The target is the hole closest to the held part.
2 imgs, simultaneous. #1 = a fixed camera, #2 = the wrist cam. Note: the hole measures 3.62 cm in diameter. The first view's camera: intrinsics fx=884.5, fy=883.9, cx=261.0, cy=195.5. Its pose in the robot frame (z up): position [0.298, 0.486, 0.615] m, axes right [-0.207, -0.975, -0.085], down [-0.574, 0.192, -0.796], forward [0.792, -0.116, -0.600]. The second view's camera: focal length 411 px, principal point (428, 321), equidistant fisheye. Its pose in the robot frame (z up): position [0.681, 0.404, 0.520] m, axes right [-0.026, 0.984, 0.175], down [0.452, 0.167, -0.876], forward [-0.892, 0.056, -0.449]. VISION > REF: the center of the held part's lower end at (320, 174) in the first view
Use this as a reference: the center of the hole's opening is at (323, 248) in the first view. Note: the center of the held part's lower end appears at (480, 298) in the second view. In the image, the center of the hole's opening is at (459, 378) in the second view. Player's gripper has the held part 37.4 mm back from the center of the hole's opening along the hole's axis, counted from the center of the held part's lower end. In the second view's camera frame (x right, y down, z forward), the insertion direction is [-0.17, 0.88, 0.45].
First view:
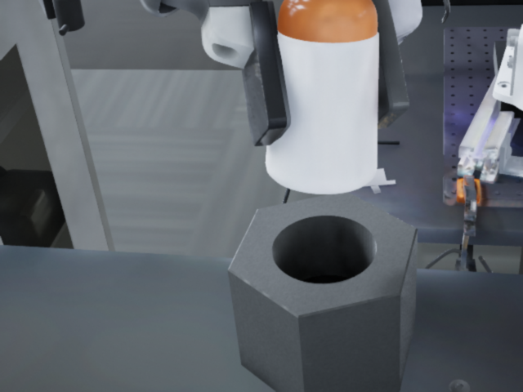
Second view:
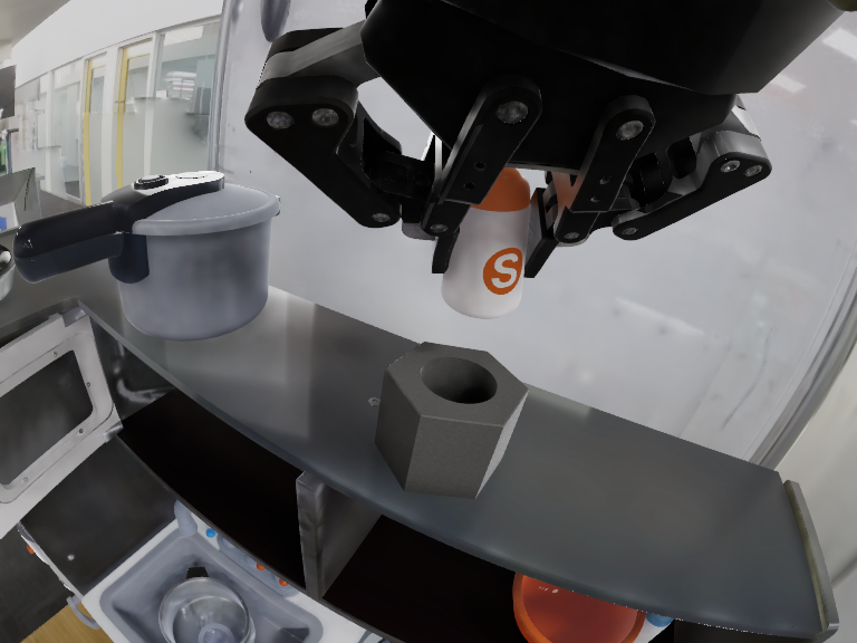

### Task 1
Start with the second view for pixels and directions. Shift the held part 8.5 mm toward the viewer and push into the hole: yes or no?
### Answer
No. Swing the held part's tail end 6° to the right and 12° away from the viewer, pivoting on its leading end. Then make that move, and guide it straight in.
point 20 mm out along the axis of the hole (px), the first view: (321, 202)
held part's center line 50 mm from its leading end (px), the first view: (327, 16)
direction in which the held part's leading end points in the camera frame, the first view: [-0.01, 0.90, 0.43]
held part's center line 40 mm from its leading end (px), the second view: (490, 212)
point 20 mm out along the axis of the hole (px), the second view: (469, 341)
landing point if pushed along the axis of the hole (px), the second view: (462, 369)
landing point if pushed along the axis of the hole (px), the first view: (325, 264)
